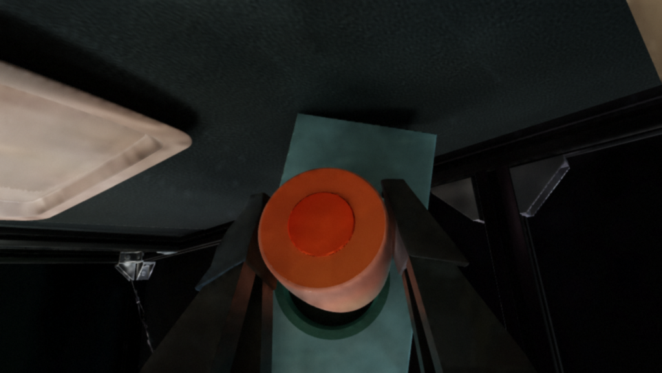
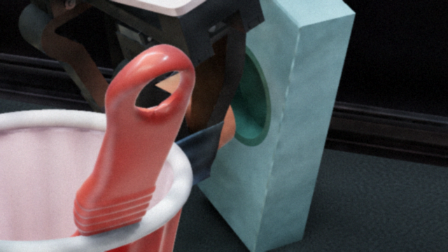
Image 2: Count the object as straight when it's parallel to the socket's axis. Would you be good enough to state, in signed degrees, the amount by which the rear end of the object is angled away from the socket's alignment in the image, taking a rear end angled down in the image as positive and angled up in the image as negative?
+13.6°

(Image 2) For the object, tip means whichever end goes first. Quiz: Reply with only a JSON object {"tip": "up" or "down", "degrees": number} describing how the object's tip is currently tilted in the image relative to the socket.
{"tip": "up", "degrees": 13.6}

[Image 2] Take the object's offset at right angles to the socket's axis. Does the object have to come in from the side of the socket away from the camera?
Yes

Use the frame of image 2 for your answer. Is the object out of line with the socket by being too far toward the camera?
No

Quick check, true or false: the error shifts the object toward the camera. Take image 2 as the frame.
False

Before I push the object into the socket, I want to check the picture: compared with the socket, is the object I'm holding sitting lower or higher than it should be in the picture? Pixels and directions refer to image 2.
lower

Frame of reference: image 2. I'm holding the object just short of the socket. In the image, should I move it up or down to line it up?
up
